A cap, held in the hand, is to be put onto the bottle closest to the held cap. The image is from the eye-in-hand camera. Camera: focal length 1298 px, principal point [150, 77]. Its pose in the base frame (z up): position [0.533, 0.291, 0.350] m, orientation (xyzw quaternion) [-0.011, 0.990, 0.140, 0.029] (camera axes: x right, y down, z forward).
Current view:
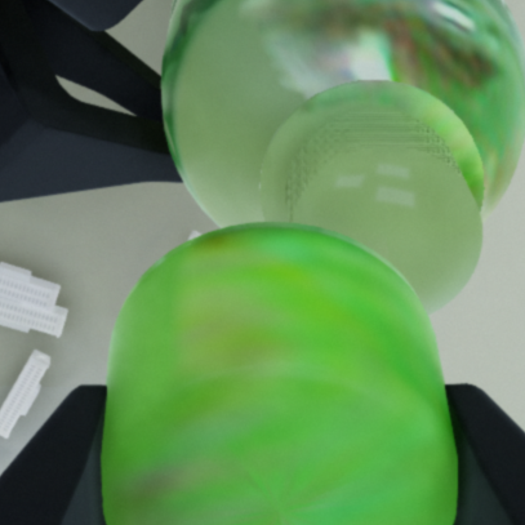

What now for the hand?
Tilt the cap's tail end 2.0 degrees right and 11.4 degrees toward the camera, pivoting on its leading end. Move the cap 14.3 mm right and 10.1 mm away from the camera. Then push it straight on.
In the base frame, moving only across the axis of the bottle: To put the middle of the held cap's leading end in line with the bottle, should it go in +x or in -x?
-x
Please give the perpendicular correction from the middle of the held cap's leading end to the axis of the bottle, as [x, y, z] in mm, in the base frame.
[-16.1, 6.8, 0.0]
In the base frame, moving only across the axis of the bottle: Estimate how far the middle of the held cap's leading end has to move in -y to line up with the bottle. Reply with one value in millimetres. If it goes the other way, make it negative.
-6.8
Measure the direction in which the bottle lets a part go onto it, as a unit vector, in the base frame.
[0.00, 0.00, -1.00]
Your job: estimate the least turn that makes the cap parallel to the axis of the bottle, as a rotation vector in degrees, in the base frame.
[12, 0, 0]
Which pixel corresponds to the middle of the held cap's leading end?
[271, 353]
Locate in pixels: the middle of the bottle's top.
[386, 238]
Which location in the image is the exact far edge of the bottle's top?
[401, 324]
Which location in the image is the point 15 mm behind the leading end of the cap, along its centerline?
[276, 471]
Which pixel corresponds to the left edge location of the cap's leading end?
[114, 374]
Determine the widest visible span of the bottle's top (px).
193 px
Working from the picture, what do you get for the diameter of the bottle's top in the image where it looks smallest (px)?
174 px
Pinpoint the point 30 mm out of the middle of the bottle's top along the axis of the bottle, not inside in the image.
[419, 352]
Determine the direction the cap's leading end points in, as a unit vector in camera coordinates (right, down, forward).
[0.05, -0.46, 0.88]
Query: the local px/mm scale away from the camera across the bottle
7.3
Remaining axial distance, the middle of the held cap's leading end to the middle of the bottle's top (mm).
44.4 mm
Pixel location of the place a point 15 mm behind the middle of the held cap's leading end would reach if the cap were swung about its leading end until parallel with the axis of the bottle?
[276, 441]
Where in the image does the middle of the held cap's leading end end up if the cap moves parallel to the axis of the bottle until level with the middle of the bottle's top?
[261, 184]
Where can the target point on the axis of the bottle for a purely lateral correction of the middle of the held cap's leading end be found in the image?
[440, 425]
